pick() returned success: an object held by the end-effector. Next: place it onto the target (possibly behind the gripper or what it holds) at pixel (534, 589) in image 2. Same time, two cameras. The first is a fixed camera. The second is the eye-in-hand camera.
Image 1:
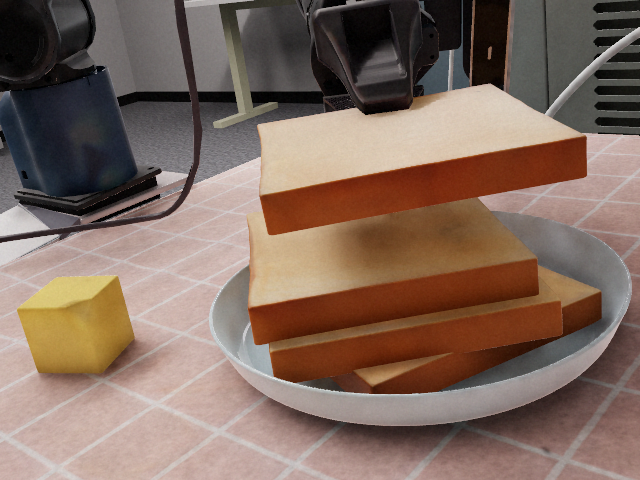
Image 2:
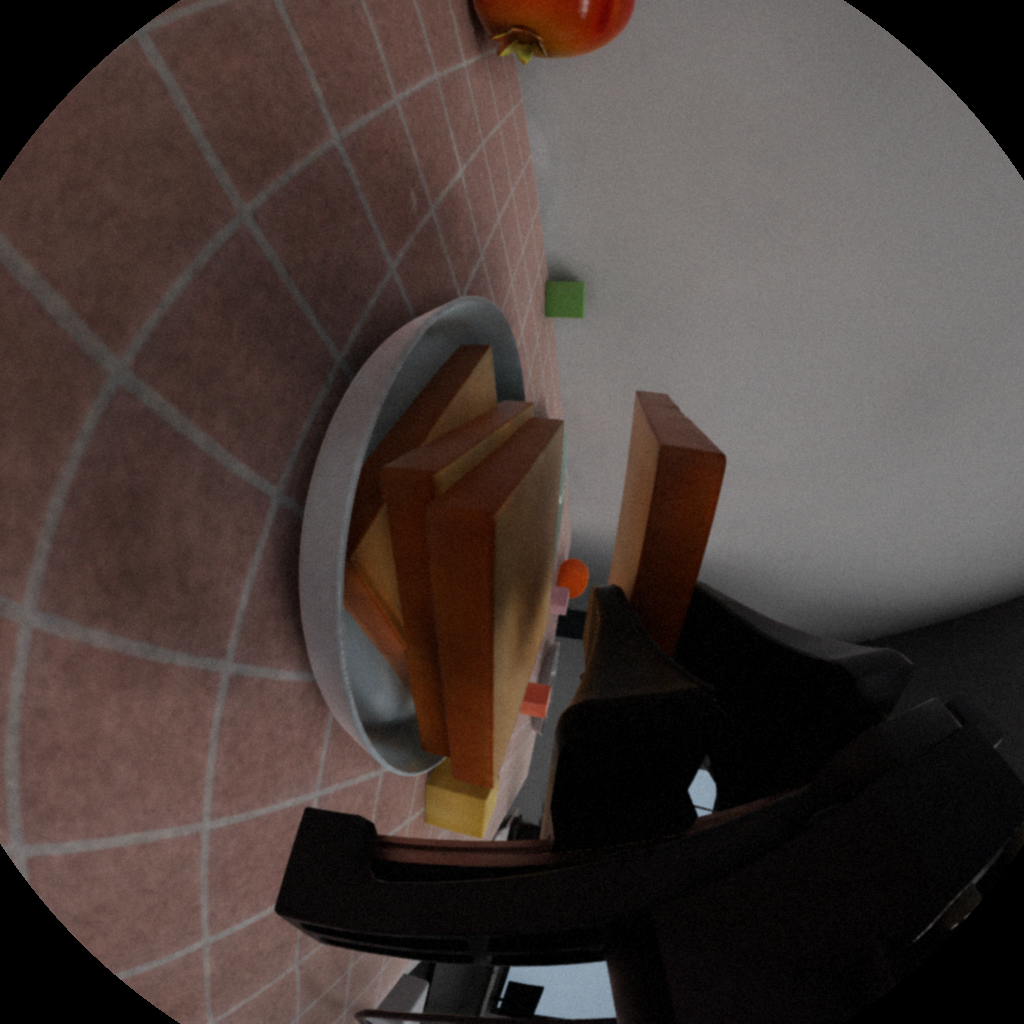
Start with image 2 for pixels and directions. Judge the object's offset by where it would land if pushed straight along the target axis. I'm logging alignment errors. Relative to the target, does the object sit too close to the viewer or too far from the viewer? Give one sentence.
It sits too far from the viewer.

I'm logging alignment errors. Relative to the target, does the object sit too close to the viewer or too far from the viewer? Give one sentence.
It sits too far from the viewer.

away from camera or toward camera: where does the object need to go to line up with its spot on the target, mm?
toward camera, 1.5 mm

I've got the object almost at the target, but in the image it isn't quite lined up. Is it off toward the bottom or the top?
top

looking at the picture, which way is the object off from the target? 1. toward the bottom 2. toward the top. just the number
2

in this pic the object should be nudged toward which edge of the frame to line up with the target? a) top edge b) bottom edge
b
